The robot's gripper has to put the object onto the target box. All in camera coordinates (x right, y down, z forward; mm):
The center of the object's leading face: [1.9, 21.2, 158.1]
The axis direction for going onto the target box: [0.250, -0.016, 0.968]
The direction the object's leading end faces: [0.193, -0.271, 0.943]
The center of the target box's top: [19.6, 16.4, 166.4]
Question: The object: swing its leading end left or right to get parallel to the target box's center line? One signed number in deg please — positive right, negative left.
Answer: 3

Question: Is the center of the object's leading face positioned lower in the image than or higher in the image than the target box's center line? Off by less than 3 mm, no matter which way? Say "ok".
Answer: Lower

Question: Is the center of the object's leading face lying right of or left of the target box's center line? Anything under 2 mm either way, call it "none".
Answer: Left

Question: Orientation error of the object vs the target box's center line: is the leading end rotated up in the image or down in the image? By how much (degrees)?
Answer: Up, 15°
